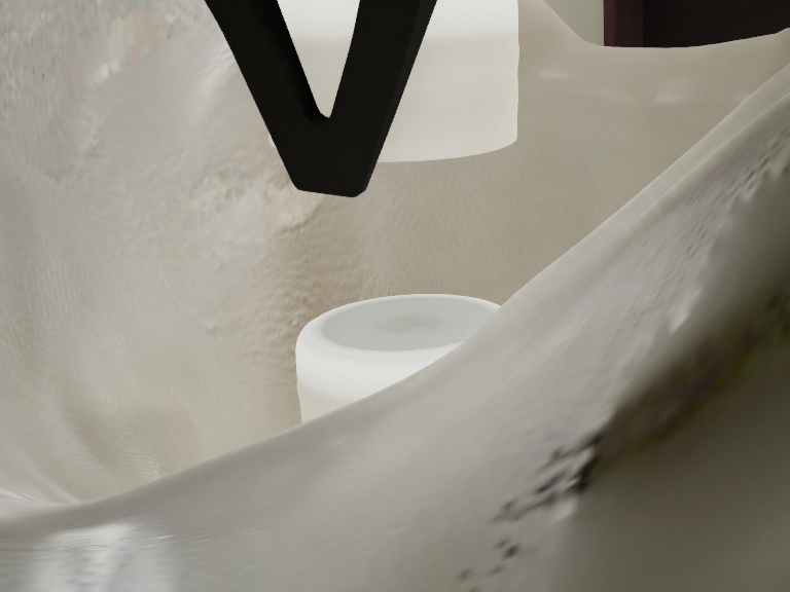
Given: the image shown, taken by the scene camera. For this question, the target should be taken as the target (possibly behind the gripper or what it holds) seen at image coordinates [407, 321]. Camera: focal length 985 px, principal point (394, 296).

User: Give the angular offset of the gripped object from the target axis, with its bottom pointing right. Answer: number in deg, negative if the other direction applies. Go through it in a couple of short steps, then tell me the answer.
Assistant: Bottom at (393, 136)
10 mm back along its center line: (392, 89)
If it were straight, that would be at (389, 89)
The difference has a component of 2.7 px right
At about 4.67 px/mm, that's 2.7 / 4.67 = 0.6 mm
Its top leans asin(0.6 / 10) = 3° that way, so its bottom points left
So: -3
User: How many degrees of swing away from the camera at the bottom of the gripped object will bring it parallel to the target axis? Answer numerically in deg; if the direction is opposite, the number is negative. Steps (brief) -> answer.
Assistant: If it were straight, the gripped object would be seen about 83° from end-on
It's seen about 80° from end-on
Its top leans 83 - 80 = 3° towards the camera, so its bottom points away from the camera
So: -3
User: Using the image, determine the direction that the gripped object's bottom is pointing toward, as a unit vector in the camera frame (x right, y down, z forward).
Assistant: [0.02, 0.94, 0.34]
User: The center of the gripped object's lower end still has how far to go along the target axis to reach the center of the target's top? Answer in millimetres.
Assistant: 42.3 mm
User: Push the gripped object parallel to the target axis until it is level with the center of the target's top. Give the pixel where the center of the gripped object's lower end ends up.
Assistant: (407, 320)
